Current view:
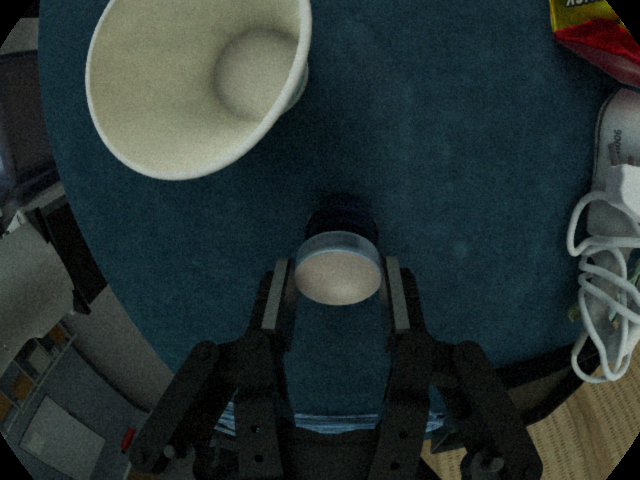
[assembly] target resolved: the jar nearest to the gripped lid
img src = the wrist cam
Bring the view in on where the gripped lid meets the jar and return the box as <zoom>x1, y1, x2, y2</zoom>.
<zoom>270, 160, 420, 310</zoom>
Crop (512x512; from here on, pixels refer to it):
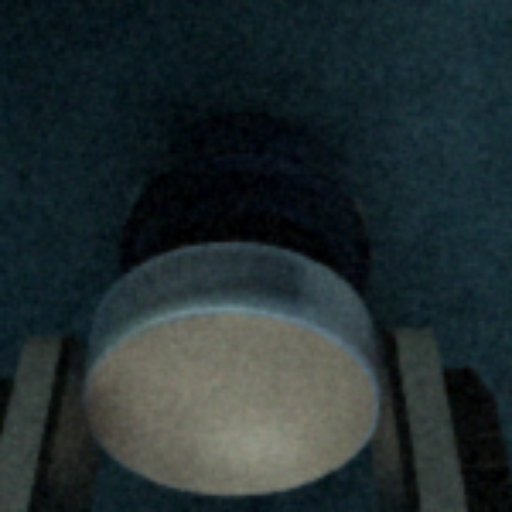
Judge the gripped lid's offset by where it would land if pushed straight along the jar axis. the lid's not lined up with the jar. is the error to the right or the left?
to the left
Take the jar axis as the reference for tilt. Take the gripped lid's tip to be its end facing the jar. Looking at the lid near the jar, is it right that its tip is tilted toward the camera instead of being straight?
Yes
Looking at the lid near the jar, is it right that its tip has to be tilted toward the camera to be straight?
No
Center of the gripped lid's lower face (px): [232, 348]
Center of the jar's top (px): [243, 305]
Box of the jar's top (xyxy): [127, 199, 361, 397]
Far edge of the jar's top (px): [240, 399]
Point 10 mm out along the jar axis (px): [243, 343]
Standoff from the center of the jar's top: 11.4 mm
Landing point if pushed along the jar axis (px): [233, 305]
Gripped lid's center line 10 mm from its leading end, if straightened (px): [230, 392]
